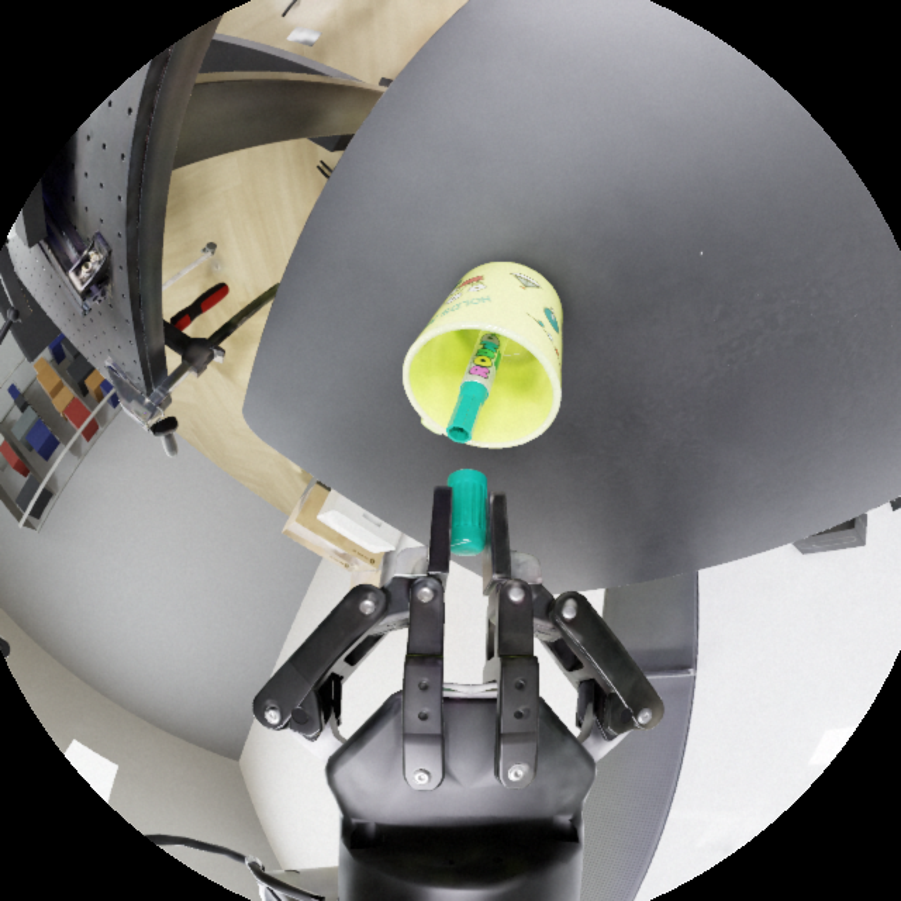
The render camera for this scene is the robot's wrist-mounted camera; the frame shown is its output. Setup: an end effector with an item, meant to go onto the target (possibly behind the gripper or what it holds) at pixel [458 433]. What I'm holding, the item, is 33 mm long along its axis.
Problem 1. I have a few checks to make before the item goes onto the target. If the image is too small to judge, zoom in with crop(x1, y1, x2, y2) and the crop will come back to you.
crop(400, 410, 580, 590)
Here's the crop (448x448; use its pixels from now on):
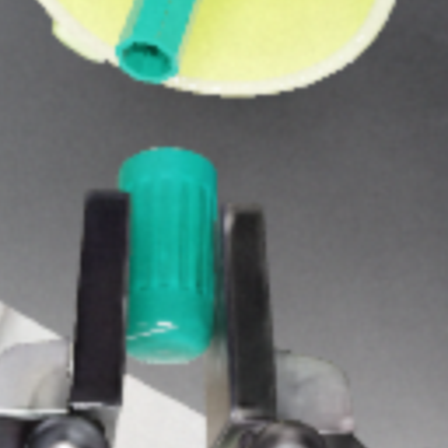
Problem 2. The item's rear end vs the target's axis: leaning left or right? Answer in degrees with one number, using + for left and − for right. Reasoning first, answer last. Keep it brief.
Leading end at (167, 176)
30 mm back along its center line: (164, 334)
If it were straight, that would be at (118, 329)
The difference has a component of 44.3 px right
At about 6.41 px/mm, that's 44.3 / 6.41 = 6.9 mm
Its rear end leans asin(6.9 / 30) = 13° that way, so its leading end points left
Final answer: -13
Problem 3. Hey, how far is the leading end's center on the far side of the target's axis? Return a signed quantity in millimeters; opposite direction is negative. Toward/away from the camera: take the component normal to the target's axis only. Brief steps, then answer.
Leading end at (167, 176), target at (146, 60)
Gap along the axis ≈ 23.1 mm
Pushed straight on, it lands at (197, 79)
Its miss has a component of 1.6 px away from the camera
Scale that way ≈ 3.38 px/mm
Offset = 1.6 / 3.38 = 0.5 mm
Final answer: 0.5
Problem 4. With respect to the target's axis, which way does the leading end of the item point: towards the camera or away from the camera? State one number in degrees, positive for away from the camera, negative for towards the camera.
3
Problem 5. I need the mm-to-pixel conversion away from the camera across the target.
3.4
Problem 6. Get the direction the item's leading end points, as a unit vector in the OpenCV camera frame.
[0.04, -0.77, 0.63]
